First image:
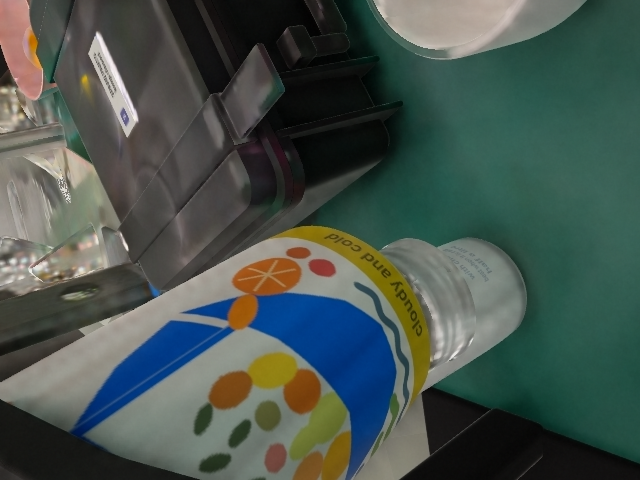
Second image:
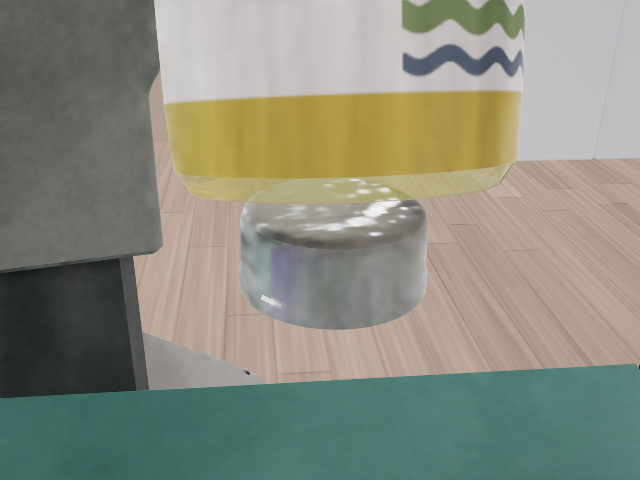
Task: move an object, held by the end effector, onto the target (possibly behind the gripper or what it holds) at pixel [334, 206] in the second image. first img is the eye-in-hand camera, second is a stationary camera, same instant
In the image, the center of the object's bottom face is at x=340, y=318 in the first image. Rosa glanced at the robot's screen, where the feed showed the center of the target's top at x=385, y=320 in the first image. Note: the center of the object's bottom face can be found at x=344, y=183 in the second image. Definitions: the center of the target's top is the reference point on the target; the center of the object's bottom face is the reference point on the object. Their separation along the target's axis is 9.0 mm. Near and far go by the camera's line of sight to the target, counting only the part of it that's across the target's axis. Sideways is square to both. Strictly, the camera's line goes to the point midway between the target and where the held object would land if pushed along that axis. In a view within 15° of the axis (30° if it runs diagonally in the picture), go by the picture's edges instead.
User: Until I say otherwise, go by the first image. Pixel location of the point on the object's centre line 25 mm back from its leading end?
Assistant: x=292, y=359

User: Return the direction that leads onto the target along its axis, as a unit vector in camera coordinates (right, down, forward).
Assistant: [0.76, -0.30, 0.58]

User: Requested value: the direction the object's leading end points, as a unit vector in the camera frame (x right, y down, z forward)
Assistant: [0.56, -0.35, 0.75]

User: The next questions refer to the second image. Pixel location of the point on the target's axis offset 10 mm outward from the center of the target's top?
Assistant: x=335, y=161

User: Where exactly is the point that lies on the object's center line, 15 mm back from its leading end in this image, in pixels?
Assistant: x=342, y=103

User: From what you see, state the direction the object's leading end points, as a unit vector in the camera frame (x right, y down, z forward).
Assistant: [0.03, 0.98, 0.18]

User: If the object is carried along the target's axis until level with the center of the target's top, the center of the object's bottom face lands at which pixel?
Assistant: x=343, y=226

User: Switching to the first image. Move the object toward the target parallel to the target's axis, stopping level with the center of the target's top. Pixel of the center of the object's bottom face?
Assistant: x=361, y=308

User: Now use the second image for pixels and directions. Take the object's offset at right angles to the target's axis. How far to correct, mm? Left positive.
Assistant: 1.9 mm

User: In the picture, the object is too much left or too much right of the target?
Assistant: Too much right

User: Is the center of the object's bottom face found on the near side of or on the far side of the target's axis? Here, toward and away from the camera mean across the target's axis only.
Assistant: Near side

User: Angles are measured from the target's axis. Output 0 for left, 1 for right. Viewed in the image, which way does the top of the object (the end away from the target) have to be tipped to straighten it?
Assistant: 1

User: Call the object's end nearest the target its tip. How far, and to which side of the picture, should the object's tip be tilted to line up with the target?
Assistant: 3° to the left

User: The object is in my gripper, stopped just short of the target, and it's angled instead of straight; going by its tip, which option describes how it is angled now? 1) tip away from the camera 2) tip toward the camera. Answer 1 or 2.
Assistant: 2

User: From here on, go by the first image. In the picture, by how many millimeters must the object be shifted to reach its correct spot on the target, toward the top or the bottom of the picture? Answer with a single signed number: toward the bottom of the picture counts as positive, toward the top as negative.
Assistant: +6.5 mm

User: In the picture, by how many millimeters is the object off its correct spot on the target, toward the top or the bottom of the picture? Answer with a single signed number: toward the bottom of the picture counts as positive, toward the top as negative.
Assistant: -6.5 mm

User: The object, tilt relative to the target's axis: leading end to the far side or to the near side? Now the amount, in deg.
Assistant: 12 deg to the far side
